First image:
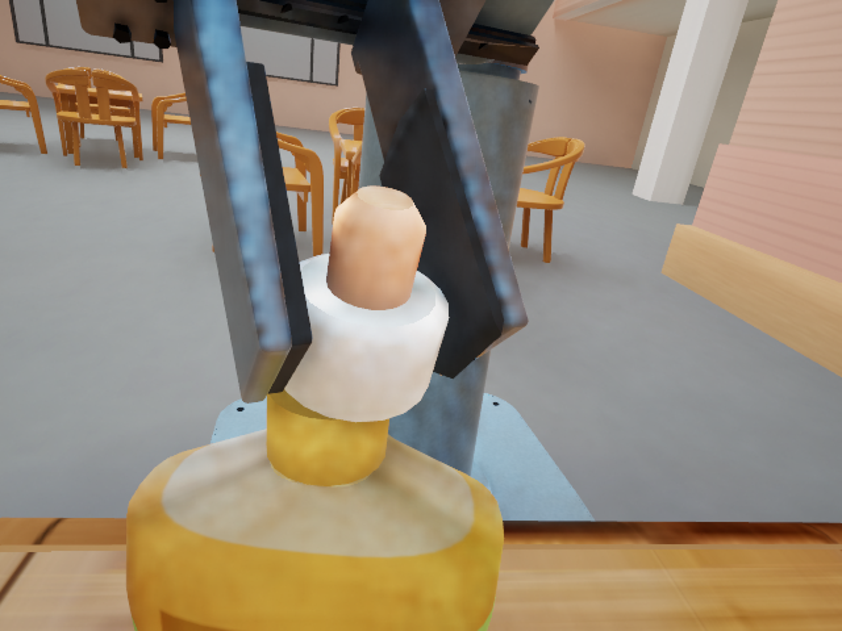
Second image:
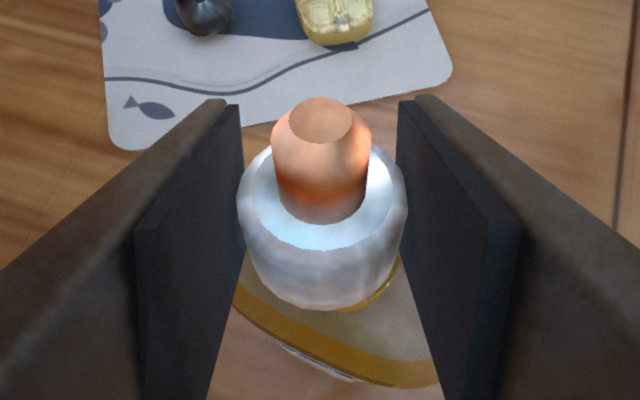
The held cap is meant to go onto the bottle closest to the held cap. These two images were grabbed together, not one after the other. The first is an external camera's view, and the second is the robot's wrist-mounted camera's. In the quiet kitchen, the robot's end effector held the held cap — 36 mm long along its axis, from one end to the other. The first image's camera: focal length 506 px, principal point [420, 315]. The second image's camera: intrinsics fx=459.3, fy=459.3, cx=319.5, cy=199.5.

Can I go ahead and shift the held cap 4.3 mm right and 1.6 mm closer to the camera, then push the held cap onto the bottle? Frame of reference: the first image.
No. That move goes the wrong way. Swing the held cap's top 4.1° left and 12.0° farther from the camera, pivoting on its leading end. Move the held cap 4.3 mm left and 1.6 mm closer to the camera. Then guide it straight on.
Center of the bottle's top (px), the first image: [331, 383]
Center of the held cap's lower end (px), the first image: [354, 364]
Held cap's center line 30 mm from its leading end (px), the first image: [379, 231]
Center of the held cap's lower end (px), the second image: [323, 240]
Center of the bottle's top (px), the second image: [344, 244]
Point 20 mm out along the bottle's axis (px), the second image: [348, 213]
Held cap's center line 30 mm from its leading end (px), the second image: [321, 147]
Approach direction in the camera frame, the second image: [0.02, 0.36, 0.93]
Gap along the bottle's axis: 3.8 mm
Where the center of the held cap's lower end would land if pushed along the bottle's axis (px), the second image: [323, 244]
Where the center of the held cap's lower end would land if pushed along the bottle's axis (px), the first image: [353, 380]
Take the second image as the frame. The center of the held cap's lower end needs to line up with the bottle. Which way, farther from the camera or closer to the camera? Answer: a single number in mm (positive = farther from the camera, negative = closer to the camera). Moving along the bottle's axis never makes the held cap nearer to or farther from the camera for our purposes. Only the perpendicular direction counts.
0.3
